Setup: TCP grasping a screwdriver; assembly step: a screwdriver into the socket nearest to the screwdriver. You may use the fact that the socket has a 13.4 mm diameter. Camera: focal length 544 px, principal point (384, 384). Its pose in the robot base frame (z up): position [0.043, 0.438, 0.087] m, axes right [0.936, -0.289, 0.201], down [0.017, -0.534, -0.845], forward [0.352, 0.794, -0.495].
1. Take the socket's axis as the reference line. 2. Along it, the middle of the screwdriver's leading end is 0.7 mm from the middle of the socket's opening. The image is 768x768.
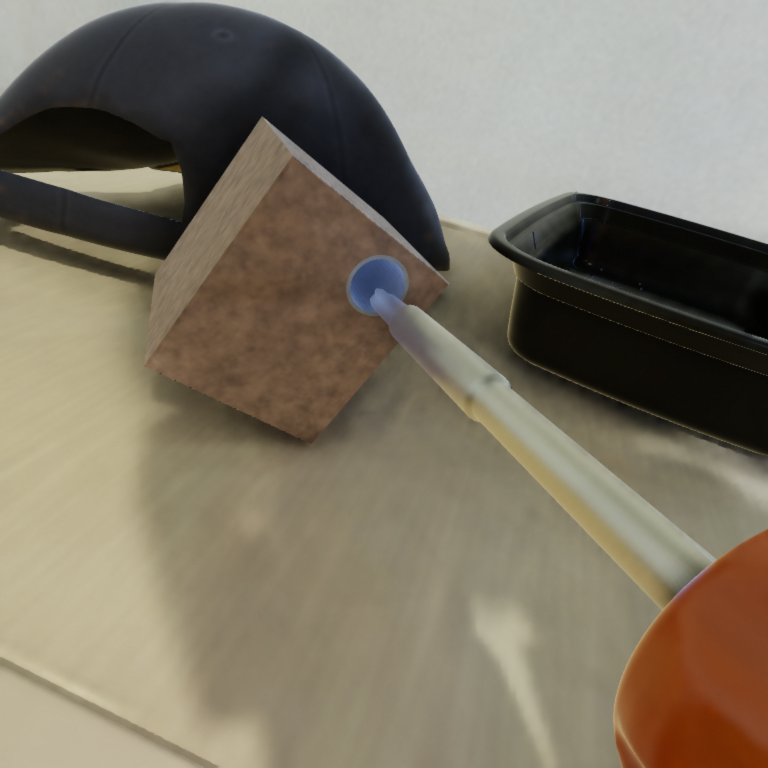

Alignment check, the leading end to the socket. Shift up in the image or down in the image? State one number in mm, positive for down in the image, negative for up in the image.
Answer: -1.6

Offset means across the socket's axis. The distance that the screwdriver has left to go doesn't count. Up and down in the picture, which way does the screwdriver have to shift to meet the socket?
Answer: Up

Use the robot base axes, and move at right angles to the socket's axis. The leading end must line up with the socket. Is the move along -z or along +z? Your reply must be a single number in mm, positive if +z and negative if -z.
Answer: 1.7

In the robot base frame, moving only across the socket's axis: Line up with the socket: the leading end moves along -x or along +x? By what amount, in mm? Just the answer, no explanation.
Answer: 0.4 mm +x

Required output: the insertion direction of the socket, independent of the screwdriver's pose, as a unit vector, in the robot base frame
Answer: [0.00, 1.00, 0.00]

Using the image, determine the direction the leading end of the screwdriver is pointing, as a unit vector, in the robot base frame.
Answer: [0.01, 0.99, -0.14]

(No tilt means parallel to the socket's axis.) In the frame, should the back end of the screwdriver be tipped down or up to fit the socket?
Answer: down

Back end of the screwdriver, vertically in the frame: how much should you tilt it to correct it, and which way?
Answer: 8°, down

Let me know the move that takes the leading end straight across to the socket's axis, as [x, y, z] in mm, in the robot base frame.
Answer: [0.4, 0.0, 1.7]

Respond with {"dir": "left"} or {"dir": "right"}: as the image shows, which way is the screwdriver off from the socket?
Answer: {"dir": "left"}

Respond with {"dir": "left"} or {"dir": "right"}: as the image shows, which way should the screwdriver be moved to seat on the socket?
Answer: {"dir": "right"}

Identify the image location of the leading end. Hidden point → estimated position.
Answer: (375, 294)

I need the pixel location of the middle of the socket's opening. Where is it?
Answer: (378, 286)

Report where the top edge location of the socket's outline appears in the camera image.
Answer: (377, 259)

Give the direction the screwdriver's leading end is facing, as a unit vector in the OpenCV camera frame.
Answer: [-0.30, -0.41, 0.86]

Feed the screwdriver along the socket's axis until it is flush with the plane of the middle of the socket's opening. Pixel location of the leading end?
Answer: (374, 293)
